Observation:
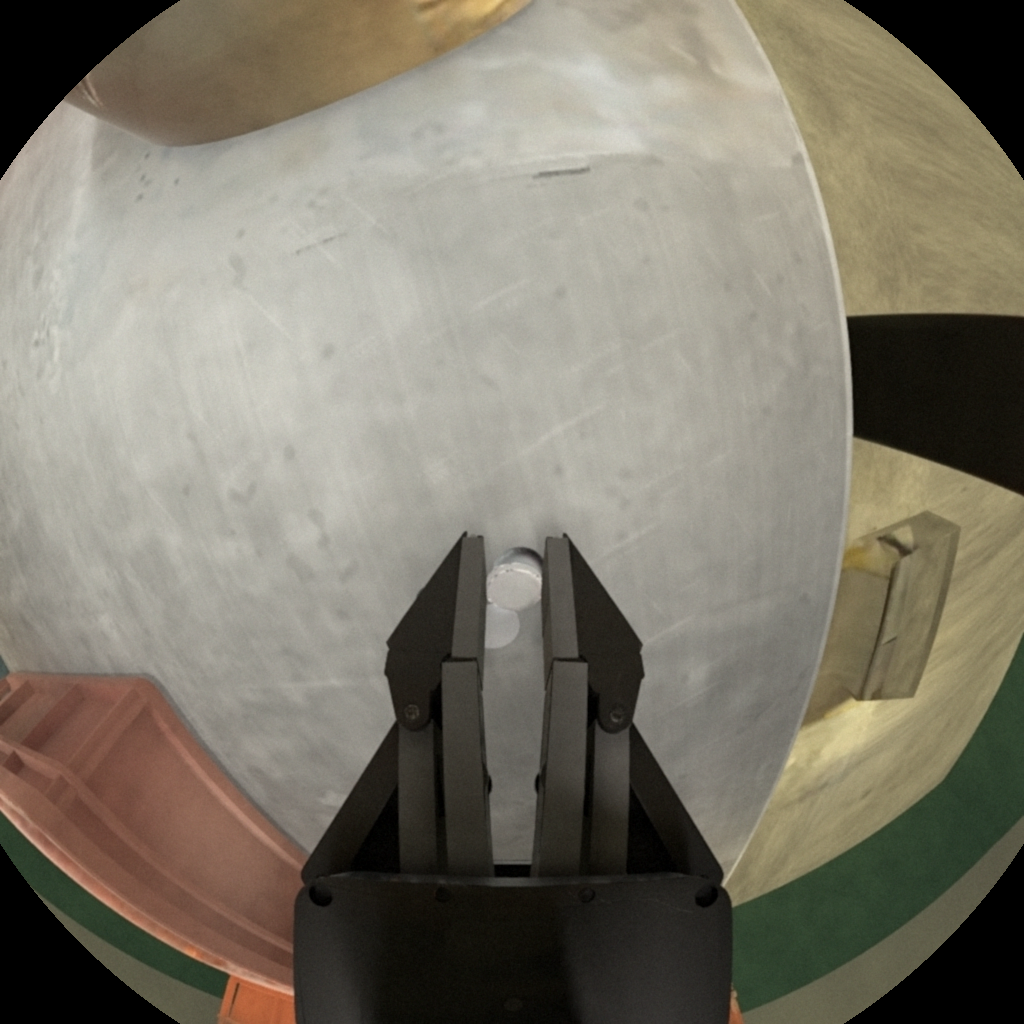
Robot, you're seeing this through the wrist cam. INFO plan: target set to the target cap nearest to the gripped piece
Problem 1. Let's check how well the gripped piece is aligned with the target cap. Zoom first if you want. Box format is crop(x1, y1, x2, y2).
crop(440, 520, 580, 660)
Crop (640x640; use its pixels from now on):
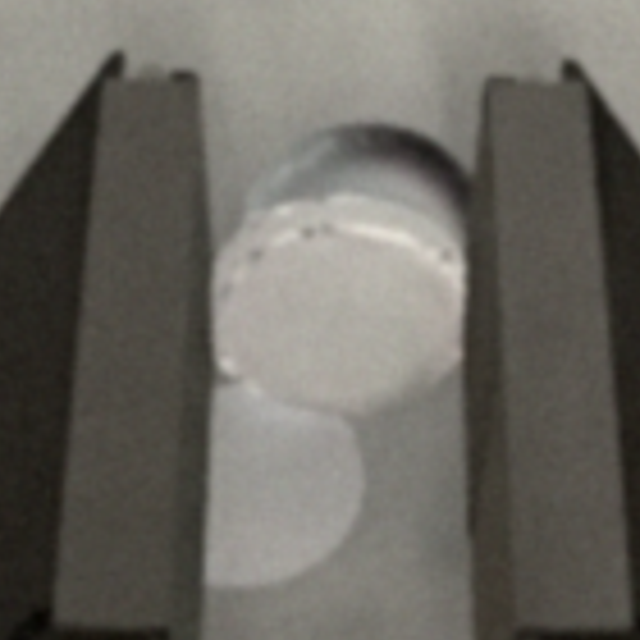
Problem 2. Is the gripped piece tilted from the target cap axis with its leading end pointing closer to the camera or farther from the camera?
closer
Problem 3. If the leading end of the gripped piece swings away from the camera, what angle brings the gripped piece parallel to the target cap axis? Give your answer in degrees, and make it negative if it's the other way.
12
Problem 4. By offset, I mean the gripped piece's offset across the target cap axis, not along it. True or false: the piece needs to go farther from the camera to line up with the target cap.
True
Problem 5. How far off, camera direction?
1.8 mm too close to the camera.
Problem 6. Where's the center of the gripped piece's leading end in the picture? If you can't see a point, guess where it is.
[339, 300]
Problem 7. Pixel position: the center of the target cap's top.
[366, 249]
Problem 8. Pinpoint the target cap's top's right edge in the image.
[490, 235]
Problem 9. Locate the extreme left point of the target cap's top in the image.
[241, 262]
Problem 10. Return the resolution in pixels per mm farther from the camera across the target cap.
11.4
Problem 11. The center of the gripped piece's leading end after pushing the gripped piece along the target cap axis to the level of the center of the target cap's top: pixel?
[332, 232]
